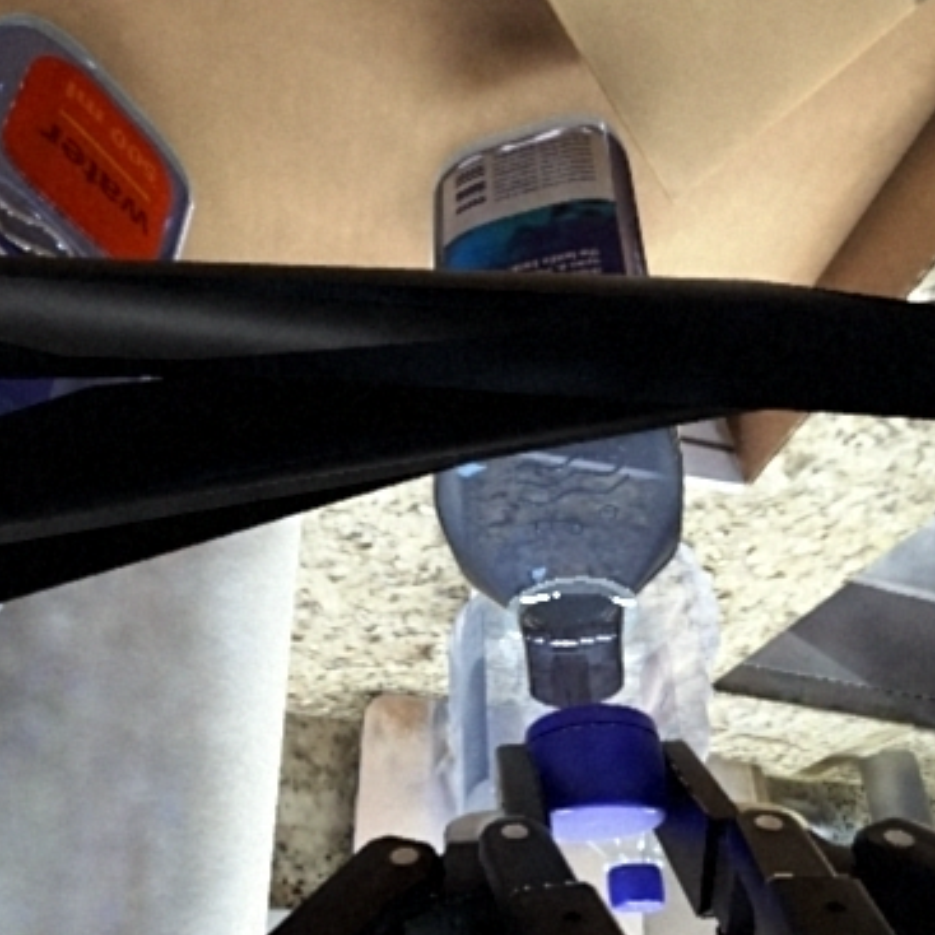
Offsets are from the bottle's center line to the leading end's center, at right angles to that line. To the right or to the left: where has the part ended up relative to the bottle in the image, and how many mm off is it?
To the right, 1.9 mm
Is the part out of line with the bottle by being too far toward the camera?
Yes
